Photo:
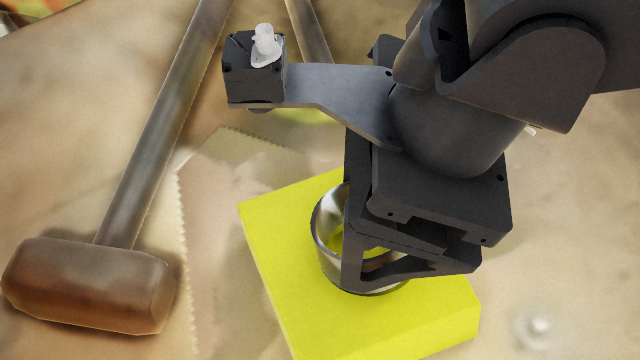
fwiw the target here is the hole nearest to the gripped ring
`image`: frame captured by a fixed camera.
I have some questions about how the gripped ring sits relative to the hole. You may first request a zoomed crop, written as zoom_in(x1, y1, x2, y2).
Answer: zoom_in(240, 130, 470, 360)
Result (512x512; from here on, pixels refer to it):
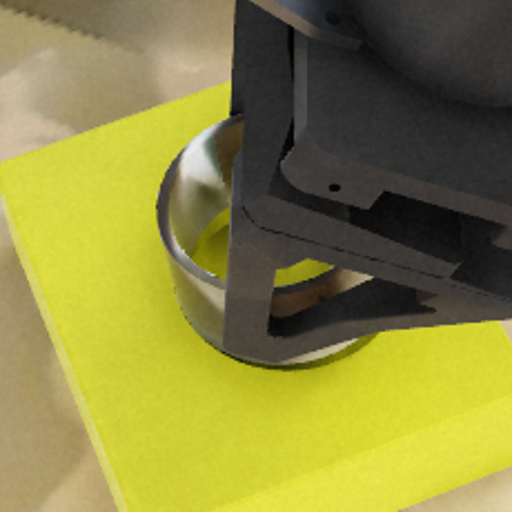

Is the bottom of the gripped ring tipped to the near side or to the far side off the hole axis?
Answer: near side

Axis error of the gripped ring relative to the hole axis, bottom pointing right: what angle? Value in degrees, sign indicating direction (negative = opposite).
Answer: 4.0

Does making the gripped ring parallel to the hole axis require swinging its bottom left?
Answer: yes

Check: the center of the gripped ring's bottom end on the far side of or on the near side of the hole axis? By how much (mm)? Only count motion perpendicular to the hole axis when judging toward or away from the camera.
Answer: 3.0 mm to the near side
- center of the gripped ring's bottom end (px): (285, 269)
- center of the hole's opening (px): (288, 266)
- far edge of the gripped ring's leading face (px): (280, 179)
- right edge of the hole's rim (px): (406, 259)
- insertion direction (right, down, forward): [0.08, 0.58, 0.81]
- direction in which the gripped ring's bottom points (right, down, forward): [0.15, 0.63, 0.76]
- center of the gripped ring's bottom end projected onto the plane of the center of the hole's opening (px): (286, 277)
